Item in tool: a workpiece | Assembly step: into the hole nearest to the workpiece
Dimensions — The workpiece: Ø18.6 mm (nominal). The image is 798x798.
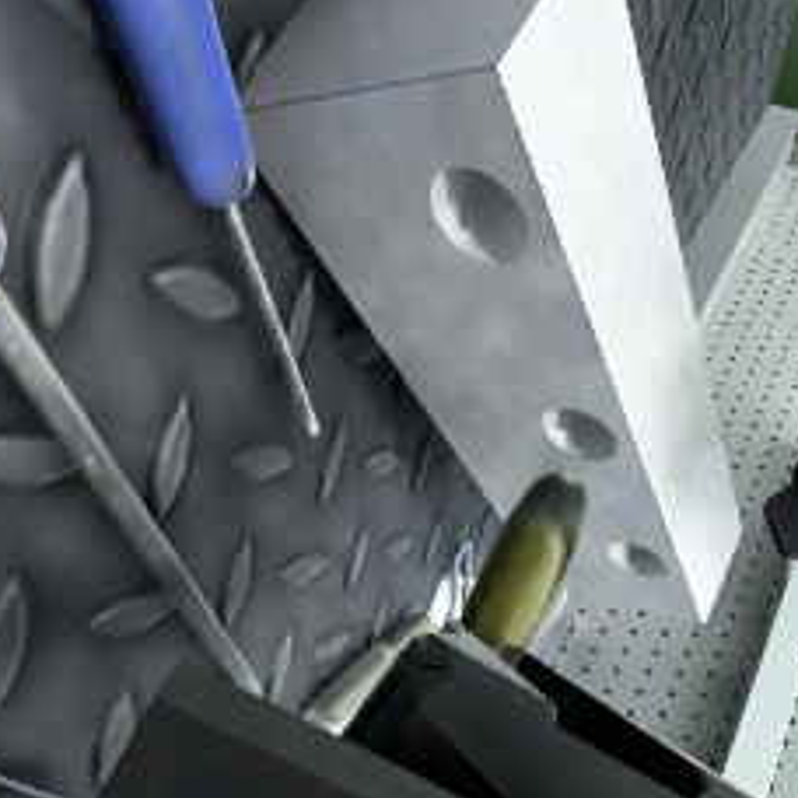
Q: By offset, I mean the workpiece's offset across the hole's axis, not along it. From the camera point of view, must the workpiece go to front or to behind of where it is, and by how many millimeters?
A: To front, 6.0 mm

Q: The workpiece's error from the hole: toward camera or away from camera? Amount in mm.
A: Away from camera, 6.0 mm.

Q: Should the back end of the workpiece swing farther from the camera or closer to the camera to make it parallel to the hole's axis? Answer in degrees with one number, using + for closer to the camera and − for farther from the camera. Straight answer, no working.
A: -2

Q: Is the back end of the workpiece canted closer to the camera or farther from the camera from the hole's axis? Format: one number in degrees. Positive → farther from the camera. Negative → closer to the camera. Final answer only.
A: -2

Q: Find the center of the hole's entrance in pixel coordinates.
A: (579, 435)

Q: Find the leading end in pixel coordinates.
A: (565, 482)

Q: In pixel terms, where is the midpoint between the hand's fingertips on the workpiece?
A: (475, 660)

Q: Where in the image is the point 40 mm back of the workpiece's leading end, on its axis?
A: (499, 621)

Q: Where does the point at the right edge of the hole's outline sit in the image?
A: (616, 453)

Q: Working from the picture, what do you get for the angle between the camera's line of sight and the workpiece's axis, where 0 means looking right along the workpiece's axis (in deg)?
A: 61°

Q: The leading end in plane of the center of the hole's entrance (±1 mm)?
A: No

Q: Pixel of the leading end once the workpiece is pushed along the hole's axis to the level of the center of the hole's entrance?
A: (581, 450)

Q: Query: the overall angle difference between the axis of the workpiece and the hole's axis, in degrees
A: 2°
